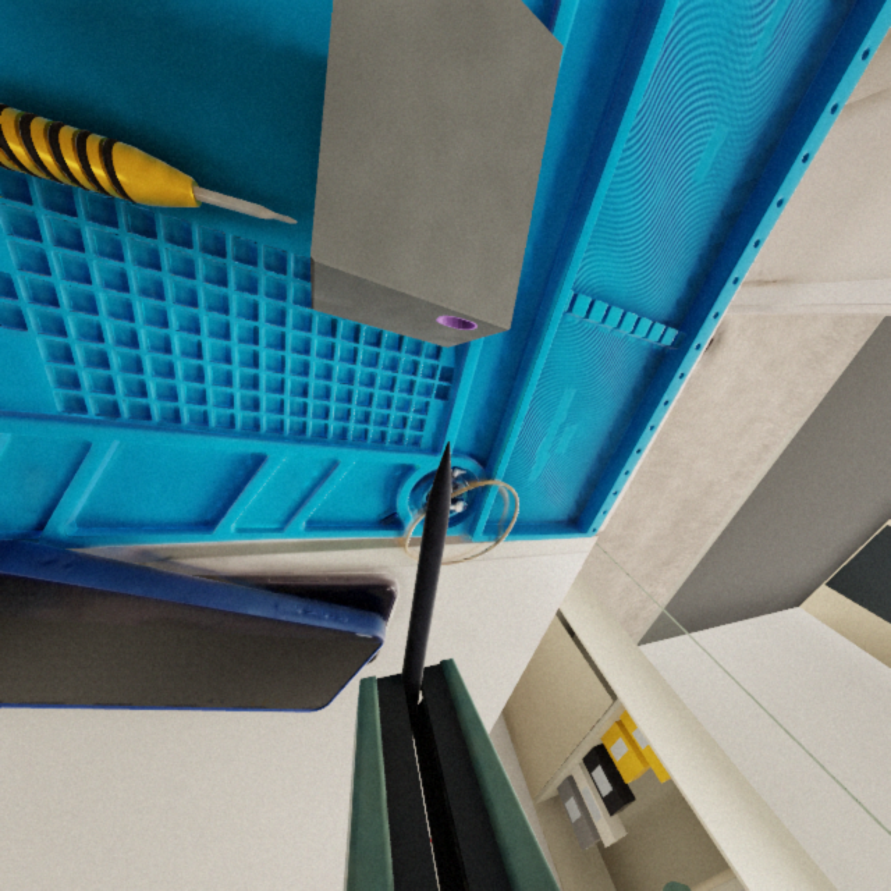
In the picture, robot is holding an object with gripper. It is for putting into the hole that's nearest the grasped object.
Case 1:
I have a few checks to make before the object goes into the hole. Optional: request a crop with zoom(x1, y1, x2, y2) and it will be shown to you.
zoom(300, 240, 680, 620)
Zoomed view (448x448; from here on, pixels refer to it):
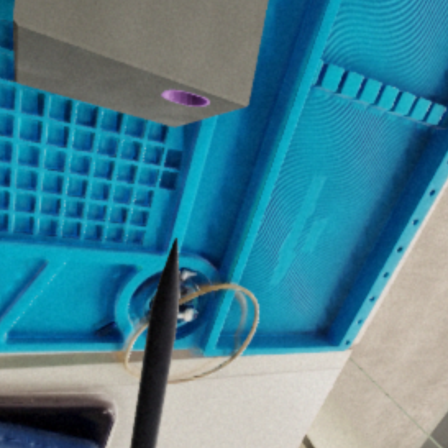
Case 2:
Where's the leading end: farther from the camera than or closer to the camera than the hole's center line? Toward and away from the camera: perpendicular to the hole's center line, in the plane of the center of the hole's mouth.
Closer
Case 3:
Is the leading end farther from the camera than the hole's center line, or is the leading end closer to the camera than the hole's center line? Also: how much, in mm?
Closer, 1.8 mm
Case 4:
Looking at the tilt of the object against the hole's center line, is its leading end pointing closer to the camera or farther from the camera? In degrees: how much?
Closer, 4°
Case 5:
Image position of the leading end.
(176, 238)
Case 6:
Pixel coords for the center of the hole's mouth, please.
(185, 98)
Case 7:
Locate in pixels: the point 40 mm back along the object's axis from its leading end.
(150, 403)
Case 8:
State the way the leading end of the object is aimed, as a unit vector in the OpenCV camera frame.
[0.15, -0.97, -0.21]
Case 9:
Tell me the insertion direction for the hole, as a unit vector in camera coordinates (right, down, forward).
[0.16, -0.98, -0.14]
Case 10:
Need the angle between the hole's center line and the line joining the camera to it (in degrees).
74°
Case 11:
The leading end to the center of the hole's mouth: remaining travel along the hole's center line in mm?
28.1 mm
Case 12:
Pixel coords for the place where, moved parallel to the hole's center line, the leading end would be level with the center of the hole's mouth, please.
(199, 98)
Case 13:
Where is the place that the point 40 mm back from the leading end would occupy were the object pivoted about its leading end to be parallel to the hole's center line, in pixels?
(147, 411)
